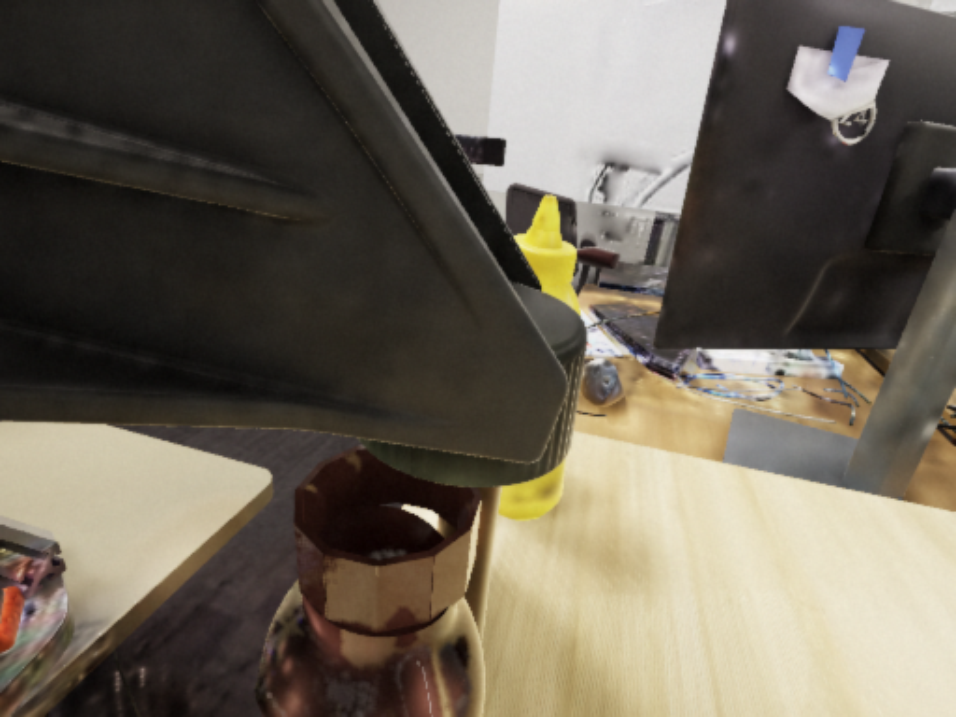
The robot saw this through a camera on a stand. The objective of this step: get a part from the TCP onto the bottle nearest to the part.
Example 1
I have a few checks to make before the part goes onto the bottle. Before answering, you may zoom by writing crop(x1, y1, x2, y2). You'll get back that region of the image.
crop(210, 177, 750, 717)
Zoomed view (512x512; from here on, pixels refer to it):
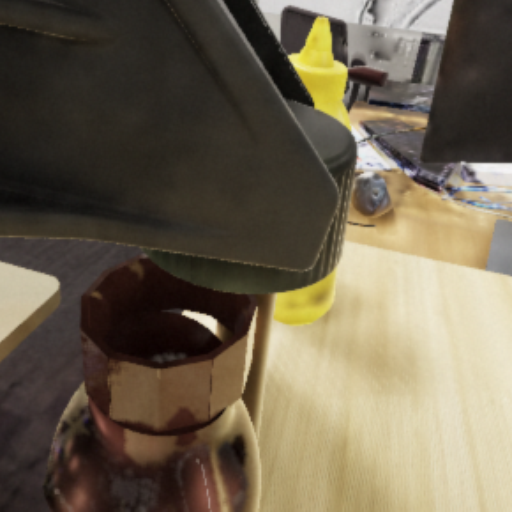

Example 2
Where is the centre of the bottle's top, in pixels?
(171, 299)

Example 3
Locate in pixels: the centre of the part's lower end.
(242, 226)

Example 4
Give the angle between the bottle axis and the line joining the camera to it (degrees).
51°

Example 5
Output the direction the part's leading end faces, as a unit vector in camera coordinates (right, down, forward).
[-0.07, 0.91, 0.40]

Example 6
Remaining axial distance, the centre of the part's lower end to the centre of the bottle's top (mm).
17.5 mm

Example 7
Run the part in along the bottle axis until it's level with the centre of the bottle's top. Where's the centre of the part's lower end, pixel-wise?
(236, 303)

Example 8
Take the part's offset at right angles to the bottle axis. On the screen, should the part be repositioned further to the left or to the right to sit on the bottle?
It should be repositioned further to the left.

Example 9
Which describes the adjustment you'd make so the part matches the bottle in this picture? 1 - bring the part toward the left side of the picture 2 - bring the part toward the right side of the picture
1
